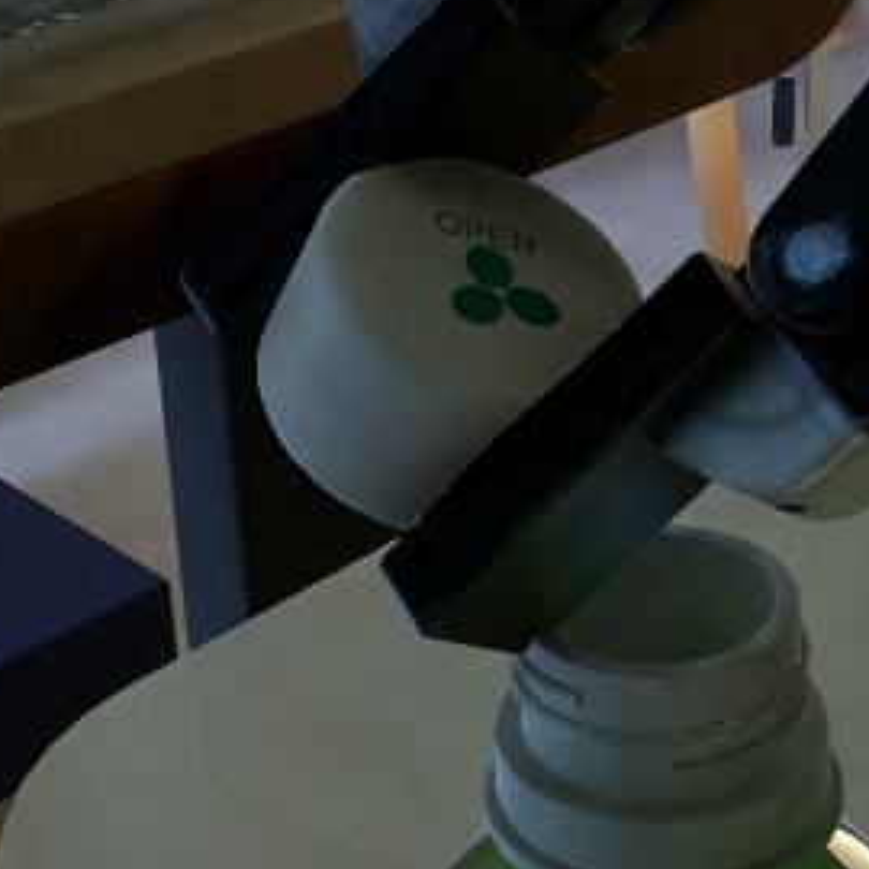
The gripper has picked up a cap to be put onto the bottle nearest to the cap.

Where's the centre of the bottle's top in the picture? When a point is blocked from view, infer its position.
x=657, y=596

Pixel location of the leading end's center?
x=418, y=411

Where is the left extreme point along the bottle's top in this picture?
x=514, y=603

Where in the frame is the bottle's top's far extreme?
x=649, y=522

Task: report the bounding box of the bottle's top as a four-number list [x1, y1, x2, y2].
[516, 522, 800, 676]

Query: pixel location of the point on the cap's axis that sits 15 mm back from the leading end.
x=481, y=293

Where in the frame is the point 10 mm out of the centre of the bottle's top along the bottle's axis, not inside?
x=655, y=497

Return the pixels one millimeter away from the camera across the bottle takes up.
6.2

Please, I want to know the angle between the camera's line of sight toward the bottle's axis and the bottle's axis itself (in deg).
58°

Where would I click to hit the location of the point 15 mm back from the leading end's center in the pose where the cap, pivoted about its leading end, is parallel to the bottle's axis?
x=408, y=254

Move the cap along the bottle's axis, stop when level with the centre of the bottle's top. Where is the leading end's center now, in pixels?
x=429, y=575

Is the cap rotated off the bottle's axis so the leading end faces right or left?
Left

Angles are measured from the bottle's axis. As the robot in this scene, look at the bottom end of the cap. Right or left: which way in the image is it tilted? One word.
left

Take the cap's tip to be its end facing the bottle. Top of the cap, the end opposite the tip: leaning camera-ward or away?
Camera-ward

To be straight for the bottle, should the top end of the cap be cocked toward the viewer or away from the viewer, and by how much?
Away from the viewer, 18°

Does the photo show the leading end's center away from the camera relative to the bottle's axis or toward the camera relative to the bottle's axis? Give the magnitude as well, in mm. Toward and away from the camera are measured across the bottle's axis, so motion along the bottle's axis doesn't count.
Away, 5.4 mm

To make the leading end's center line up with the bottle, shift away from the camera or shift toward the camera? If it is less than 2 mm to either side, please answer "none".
Toward
